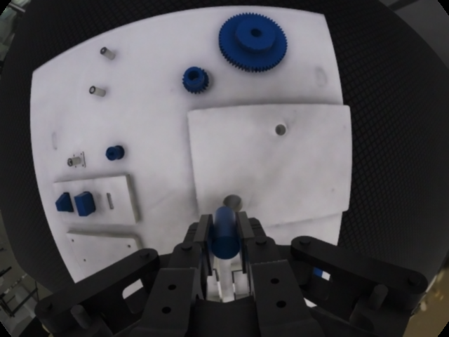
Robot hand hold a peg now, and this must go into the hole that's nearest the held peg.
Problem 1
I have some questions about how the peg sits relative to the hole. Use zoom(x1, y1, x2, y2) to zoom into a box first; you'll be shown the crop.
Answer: zoom(160, 160, 260, 260)
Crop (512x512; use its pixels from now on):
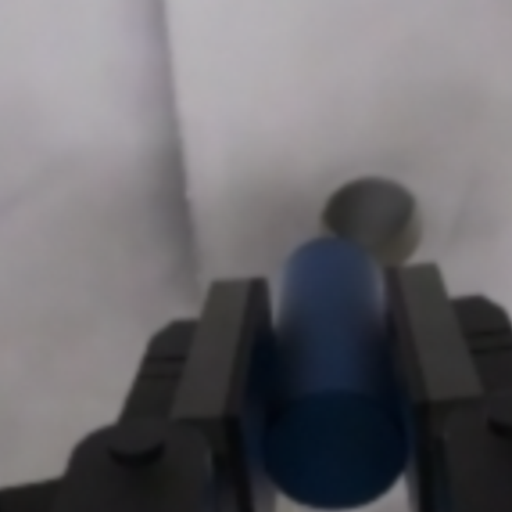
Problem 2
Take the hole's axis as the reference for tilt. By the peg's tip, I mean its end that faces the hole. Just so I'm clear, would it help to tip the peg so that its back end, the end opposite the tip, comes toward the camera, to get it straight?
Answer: No
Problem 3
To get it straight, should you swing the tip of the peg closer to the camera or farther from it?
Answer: closer
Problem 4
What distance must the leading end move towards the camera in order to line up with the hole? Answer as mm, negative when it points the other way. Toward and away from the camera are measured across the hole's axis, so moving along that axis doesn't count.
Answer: 2.8
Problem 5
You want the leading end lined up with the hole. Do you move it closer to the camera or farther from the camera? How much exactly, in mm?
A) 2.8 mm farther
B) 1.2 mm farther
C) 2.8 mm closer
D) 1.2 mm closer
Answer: C
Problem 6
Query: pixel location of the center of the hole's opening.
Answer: (371,227)
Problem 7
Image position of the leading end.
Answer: (330,283)
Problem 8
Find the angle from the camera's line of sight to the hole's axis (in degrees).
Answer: 21.0°
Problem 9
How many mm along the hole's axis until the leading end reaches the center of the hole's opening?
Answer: 14.7 mm
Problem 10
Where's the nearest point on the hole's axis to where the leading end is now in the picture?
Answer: (377,261)
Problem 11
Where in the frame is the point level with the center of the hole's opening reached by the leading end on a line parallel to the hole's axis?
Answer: (328,247)
